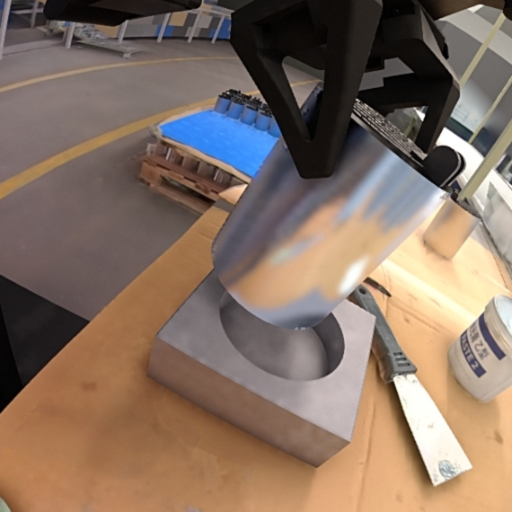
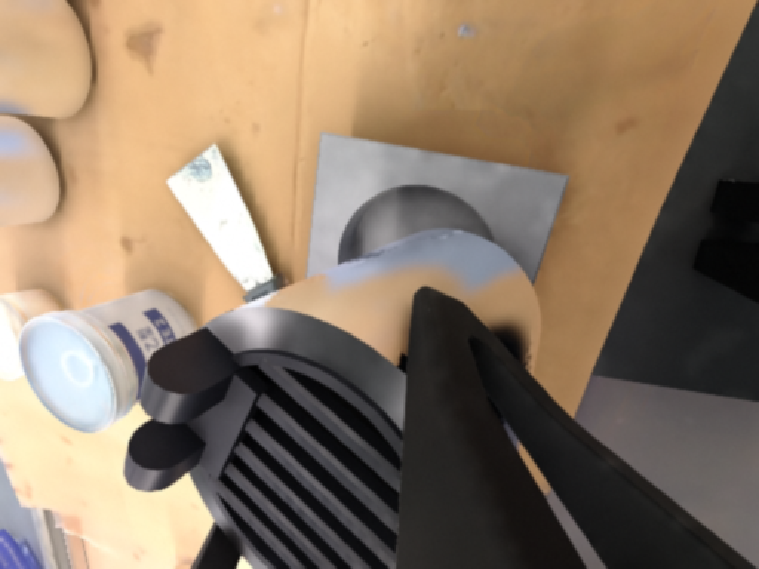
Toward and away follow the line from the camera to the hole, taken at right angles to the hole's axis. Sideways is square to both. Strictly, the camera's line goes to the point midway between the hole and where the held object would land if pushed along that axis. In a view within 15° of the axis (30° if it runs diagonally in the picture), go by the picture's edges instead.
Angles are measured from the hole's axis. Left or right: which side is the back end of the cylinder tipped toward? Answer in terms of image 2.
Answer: Left

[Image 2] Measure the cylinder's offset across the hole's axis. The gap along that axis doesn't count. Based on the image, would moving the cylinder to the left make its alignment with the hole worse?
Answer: No

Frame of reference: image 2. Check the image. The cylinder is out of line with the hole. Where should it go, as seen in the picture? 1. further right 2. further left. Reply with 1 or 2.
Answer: 2

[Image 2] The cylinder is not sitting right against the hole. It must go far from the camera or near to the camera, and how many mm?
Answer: Near to the camera, by 7.7 mm.
